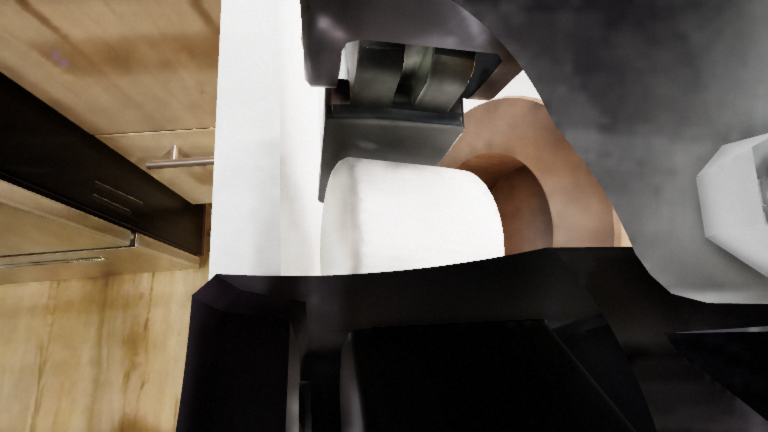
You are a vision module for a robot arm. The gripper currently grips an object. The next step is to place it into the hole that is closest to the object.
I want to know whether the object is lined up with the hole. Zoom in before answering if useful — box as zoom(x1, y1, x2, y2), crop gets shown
zoom(260, 62, 630, 432)
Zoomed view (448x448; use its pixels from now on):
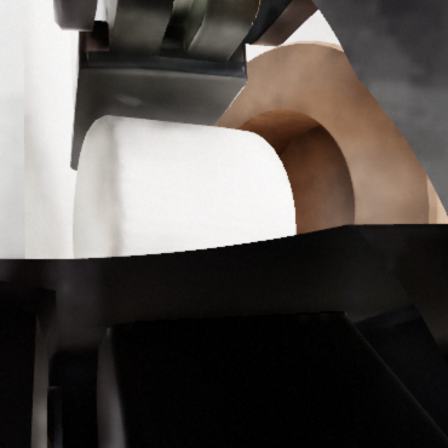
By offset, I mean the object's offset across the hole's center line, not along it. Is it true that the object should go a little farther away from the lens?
No
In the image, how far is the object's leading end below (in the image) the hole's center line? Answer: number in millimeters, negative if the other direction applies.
2.9
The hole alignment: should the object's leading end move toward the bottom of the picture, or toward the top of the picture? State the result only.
up
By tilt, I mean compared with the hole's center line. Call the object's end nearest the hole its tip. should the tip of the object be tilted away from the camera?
yes
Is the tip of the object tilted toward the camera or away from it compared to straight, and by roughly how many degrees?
Toward the camera, 10°
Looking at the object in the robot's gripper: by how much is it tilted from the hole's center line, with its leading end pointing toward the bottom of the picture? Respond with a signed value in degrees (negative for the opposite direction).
0
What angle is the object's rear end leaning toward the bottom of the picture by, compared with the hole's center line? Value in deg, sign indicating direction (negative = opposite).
0
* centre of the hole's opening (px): (264, 209)
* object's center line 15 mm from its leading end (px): (146, 225)
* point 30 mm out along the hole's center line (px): (86, 202)
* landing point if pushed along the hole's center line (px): (251, 227)
